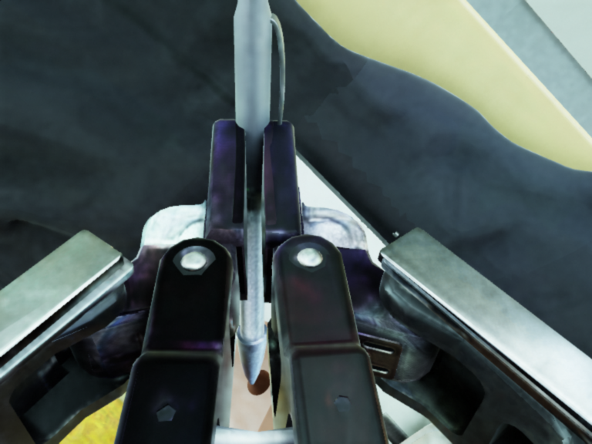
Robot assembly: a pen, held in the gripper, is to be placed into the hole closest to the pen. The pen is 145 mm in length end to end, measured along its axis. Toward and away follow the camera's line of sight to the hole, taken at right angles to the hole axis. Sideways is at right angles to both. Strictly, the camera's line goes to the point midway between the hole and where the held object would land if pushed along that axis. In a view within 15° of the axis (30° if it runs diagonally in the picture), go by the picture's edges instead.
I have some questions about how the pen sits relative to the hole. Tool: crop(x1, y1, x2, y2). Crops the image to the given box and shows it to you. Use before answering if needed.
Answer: crop(160, 300, 300, 440)
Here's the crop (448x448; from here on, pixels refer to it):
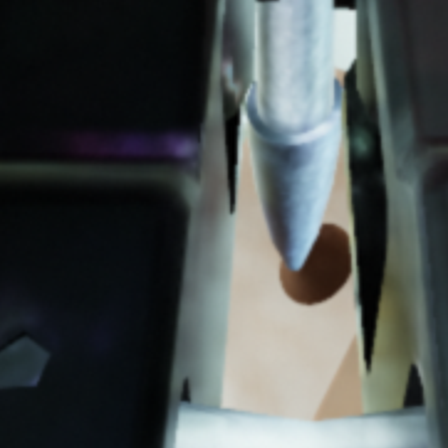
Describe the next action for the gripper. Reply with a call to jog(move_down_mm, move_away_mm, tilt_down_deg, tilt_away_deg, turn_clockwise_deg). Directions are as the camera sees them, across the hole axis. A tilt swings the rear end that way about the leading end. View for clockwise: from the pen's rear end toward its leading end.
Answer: jog(-1.5, -1.1, 24, 11, 0)
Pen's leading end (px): (294, 262)
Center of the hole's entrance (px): (316, 263)
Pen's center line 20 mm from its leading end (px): (294, 157)
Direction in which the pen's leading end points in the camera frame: [-0.05, 0.72, 0.69]
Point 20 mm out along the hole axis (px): (236, 194)
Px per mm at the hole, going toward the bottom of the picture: 9.4
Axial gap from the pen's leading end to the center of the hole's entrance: 0.0019 m
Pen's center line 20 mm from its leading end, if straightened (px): (211, 193)
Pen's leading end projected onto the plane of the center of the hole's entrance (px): (301, 268)
